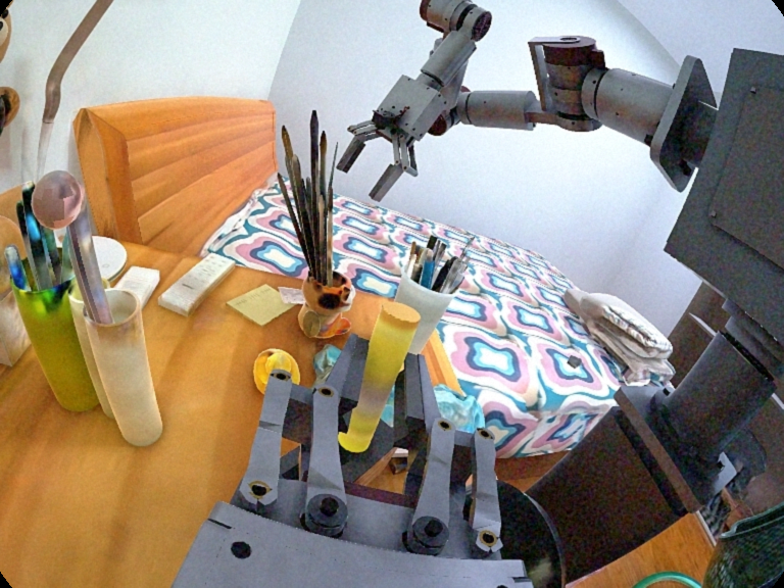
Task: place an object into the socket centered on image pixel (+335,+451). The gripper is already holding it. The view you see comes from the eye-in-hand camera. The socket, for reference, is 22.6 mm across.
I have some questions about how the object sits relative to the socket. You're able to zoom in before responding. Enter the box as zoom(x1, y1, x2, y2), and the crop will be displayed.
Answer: zoom(280, 340, 440, 500)
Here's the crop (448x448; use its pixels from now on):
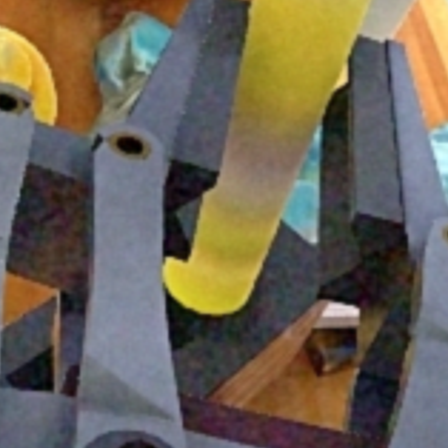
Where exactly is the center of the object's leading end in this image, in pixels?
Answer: (206, 281)
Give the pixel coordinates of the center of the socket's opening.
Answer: (155, 312)
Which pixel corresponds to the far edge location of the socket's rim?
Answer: (170, 279)
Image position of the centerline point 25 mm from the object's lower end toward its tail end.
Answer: (232, 212)
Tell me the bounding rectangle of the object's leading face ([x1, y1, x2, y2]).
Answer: [162, 250, 249, 315]
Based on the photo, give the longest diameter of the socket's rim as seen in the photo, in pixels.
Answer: 92
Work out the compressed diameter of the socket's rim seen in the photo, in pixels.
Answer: 73
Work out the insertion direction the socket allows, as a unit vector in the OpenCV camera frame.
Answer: [-0.32, 0.83, 0.46]
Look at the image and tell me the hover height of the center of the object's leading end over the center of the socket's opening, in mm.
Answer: 9.1
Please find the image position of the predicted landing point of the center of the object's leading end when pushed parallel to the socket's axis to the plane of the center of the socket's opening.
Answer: (197, 300)
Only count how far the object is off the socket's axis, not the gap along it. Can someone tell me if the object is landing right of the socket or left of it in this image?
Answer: It's landing right of it.
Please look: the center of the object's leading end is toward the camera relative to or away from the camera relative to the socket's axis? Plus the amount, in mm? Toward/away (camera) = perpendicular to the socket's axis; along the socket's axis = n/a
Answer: 8.9 mm away
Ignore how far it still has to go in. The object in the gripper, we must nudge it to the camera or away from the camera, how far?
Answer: To the camera, 8.9 mm.
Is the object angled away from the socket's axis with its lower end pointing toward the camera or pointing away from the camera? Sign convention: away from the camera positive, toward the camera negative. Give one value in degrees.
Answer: -7
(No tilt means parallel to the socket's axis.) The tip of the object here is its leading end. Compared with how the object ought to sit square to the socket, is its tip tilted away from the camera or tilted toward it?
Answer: Toward it
